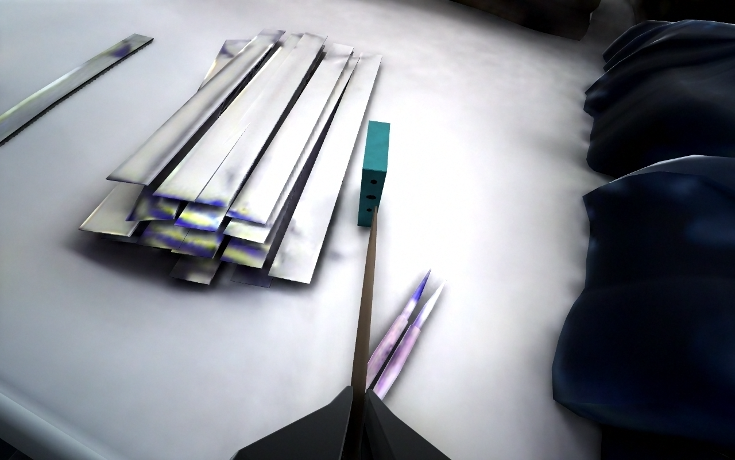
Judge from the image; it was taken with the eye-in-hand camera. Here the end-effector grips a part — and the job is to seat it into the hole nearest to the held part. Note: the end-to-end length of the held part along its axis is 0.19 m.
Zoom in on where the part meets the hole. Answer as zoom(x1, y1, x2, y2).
zoom(340, 180, 440, 280)
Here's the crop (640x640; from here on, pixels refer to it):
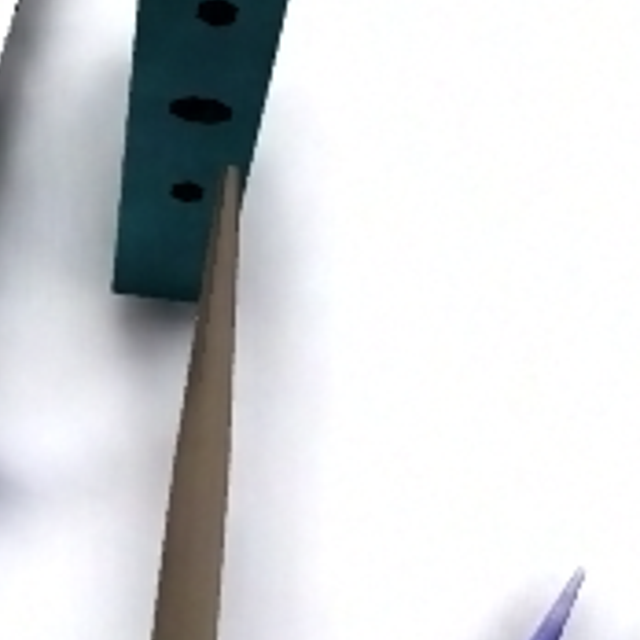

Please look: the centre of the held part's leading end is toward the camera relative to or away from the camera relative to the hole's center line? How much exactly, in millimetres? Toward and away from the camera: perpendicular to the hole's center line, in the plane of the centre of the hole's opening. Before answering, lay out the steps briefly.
Leading end at (230, 172), hole at (201, 110)
Gap along the axis ≈ 5.5 mm
Pushed straight in, it lands at (233, 132)
Its miss has a component of 18.7 px away from the camera
Scale that way ≈ 5.37 px/mm
Offset = 18.7 / 5.37 = 3.5 mm
=> away, 3.5 mm

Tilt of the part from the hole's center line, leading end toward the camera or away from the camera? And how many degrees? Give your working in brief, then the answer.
If it were straight, the part would be seen about 56° from end-on
It's seen about 56° from end-on
Its tail end leans 56 - 56 = 0°
=> 0°

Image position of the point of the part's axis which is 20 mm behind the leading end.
(214, 331)

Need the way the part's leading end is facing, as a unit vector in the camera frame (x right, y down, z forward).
[0.10, -0.88, 0.47]

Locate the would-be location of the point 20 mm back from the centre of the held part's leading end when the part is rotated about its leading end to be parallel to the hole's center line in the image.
(216, 331)

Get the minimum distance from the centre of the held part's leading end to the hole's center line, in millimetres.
5.2 mm
